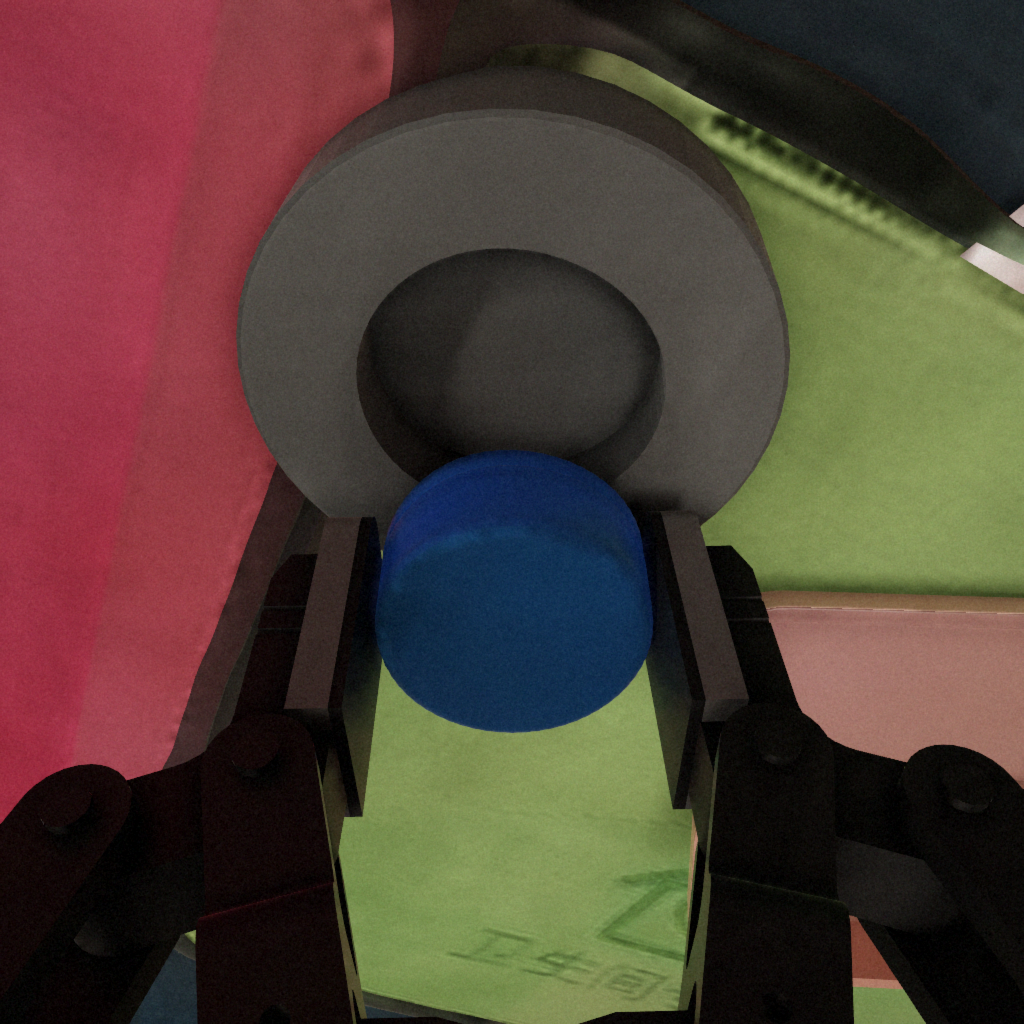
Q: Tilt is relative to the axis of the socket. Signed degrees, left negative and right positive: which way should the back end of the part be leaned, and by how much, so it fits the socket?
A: -3°
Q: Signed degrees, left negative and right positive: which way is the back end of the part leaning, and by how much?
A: +3°
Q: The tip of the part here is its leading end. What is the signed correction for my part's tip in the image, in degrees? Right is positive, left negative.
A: 3°
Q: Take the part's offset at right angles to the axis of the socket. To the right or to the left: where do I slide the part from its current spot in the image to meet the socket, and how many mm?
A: To the left, 2.8 mm
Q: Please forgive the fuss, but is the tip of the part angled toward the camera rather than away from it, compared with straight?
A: No
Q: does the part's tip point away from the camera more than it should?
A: yes
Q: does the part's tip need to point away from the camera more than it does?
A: no
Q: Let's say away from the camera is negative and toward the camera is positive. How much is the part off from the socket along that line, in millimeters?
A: -28.5 mm
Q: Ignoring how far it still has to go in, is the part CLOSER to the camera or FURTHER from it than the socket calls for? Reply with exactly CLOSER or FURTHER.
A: FURTHER
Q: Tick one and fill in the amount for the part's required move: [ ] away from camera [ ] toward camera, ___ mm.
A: Toward camera, 28.5 mm
